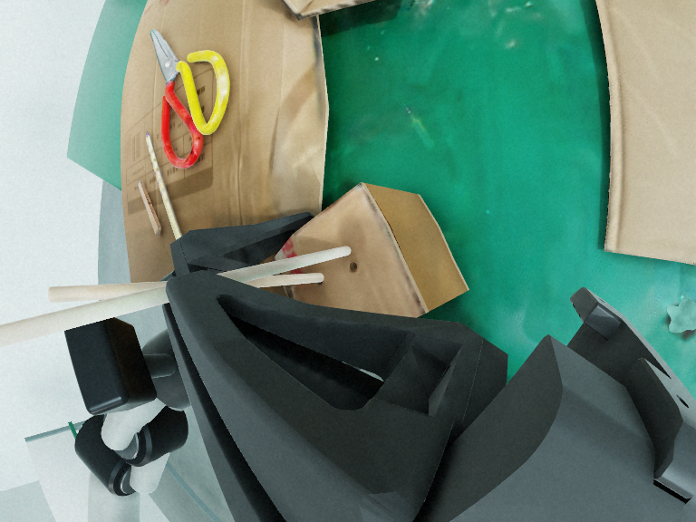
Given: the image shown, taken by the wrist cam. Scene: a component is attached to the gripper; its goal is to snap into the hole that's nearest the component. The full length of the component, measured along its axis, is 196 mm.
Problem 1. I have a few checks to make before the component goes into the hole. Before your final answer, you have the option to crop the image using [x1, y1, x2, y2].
[290, 210, 390, 310]
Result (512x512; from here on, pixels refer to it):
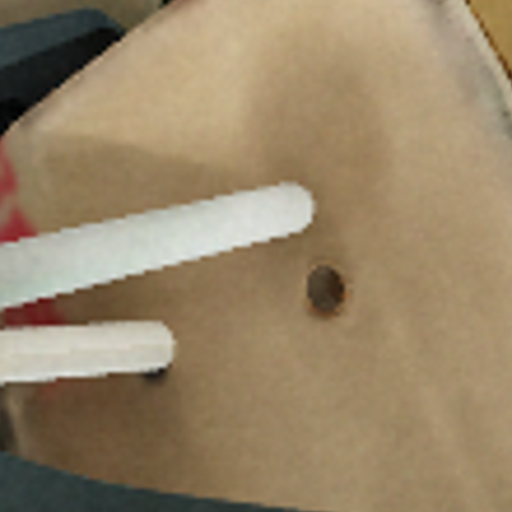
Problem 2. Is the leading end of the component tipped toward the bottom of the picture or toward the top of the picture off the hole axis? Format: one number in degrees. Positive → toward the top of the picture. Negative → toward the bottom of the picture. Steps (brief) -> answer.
Leading end at (295, 206)
30 mm back along its center line: (126, 246)
If it were straight, that would be at (99, 226)
The difference has a component of 24.1 px toward the bottom of the picture
At about 11.86 px/mm, that's 24.1 / 11.86 = 2.0 mm
Its rear end leans asin(2.0 / 30) = 4° that way, so its leading end points toward the top of the picture
Answer: +4
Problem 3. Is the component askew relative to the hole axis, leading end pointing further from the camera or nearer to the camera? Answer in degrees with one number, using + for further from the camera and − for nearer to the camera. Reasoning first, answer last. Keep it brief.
Leading end at (295, 206)
30 mm back along its center line: (126, 246)
If it were straight, that would be at (99, 226)
The difference has a component of 22.6 px nearer to the camera
At about 9.12 px/mm, that's 22.6 / 9.12 = 2.5 mm
Its rear end leans asin(2.5 / 30) = 5° that way, so its leading end points further from the camera
Answer: +5
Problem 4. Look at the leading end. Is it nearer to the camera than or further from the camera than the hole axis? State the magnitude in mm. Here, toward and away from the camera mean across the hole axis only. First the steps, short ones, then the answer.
Leading end at (295, 206), hole at (325, 288)
Gap along the axis ≈ 0.6 mm
Pushed straight in, it lands at (299, 206)
Its miss has a component of 14.9 px further from the camera
Scale that way ≈ 8.48 px/mm
Offset = 14.9 / 8.48 = 1.8 mm
Answer: 1.8 mm further
